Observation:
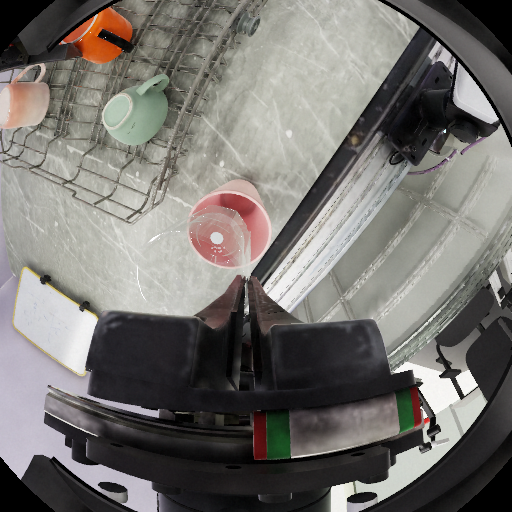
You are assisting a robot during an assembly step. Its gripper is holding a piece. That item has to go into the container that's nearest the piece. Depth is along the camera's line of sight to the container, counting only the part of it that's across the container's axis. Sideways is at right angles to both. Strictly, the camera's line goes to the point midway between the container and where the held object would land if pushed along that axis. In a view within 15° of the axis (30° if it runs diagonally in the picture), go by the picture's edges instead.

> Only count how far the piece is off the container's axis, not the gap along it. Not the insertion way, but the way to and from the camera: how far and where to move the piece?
5 mm closer to the camera
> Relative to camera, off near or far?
Far
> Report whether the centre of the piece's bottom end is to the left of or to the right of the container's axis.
Left
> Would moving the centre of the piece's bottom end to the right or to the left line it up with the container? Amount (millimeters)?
Right, 8 mm
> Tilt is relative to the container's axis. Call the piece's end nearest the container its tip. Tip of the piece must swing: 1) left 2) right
1
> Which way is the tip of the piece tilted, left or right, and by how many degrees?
Right, 4.3 degrees
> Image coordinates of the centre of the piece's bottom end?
(218, 235)
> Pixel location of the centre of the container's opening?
(228, 232)
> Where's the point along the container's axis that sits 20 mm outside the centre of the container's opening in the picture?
(225, 241)
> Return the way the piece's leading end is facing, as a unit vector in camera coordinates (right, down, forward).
[0.08, -0.47, 0.88]
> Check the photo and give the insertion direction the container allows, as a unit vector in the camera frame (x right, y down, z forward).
[0.02, -0.51, 0.86]
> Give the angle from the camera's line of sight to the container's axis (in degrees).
25.7°
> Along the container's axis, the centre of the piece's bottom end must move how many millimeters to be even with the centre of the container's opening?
3 mm
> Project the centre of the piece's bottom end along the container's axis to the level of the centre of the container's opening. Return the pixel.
(218, 234)
